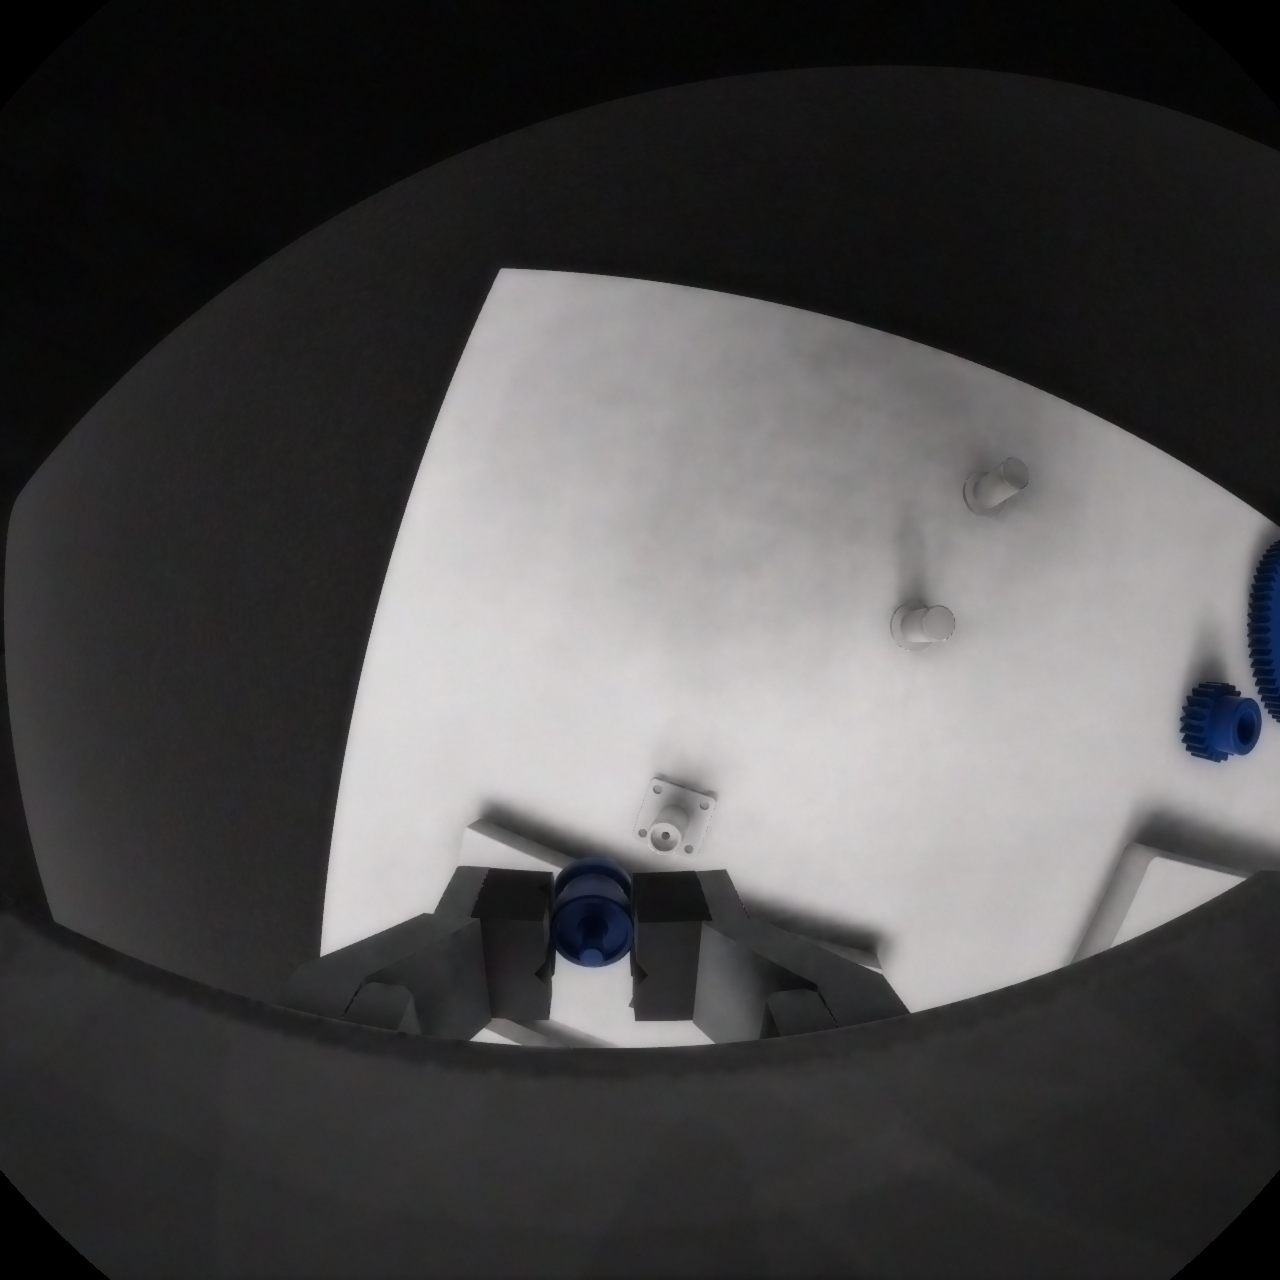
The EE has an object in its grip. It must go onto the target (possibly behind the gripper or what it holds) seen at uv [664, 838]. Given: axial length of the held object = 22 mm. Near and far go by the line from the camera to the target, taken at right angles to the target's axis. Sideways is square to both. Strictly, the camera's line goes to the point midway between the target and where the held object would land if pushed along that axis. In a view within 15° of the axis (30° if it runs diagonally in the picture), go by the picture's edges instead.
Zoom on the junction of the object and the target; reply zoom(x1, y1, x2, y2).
zoom(470, 740, 710, 980)
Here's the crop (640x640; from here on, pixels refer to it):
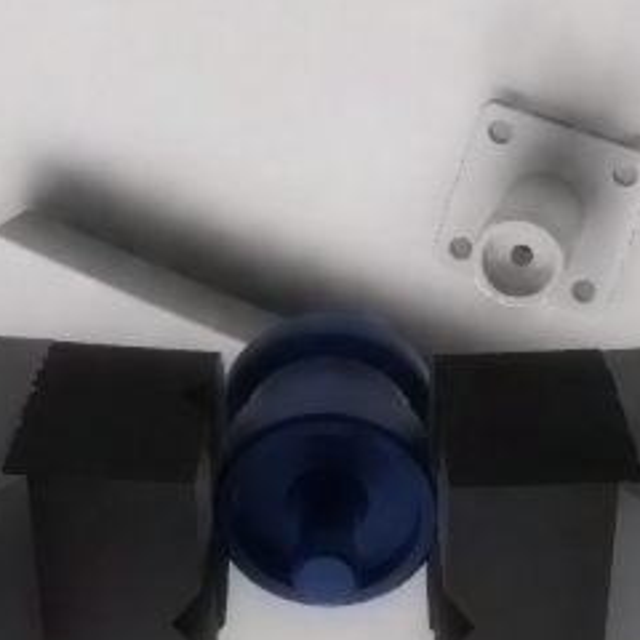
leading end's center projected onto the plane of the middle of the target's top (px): [434, 255]
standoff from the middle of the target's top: 33 mm
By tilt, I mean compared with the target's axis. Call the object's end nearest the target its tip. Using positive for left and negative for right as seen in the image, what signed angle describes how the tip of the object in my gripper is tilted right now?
13°
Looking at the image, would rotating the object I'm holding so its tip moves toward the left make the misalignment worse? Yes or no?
Yes
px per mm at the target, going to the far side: 10.9
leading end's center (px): [329, 408]
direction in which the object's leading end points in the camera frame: [-0.07, 0.01, 1.00]
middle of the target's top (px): [517, 263]
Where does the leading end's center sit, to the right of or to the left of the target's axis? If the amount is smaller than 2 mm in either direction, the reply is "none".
left
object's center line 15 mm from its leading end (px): [327, 514]
